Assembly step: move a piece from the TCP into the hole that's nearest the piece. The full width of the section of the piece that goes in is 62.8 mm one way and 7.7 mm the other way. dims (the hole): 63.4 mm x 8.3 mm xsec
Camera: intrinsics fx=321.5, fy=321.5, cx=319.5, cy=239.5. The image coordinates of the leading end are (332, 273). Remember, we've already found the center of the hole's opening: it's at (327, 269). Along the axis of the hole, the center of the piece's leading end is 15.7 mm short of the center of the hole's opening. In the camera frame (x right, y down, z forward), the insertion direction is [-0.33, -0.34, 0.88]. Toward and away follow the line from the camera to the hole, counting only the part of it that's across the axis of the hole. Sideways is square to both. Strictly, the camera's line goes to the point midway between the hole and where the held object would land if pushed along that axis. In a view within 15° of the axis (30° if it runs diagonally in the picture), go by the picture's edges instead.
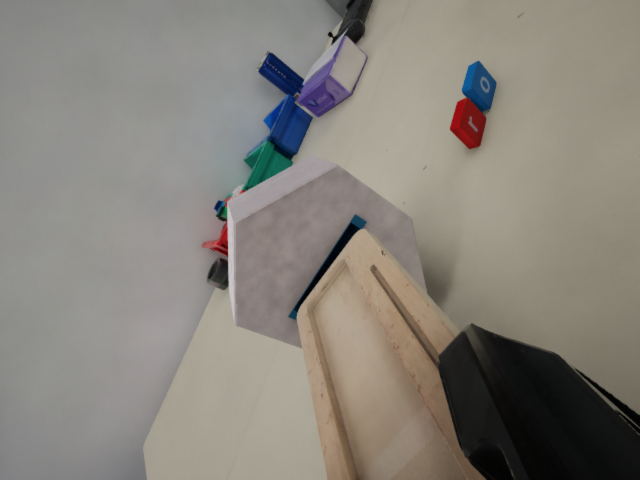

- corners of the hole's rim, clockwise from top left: (350, 222), (361, 229), (304, 314), (293, 309)
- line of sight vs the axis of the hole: 33°
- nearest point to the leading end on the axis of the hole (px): (336, 281)
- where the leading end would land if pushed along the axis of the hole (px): (322, 262)
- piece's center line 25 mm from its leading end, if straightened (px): (351, 295)
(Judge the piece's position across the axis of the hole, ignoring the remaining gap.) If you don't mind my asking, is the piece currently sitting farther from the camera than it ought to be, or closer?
closer
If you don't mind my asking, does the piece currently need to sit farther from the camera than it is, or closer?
farther
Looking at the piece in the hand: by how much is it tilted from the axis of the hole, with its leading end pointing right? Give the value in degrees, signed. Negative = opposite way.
8
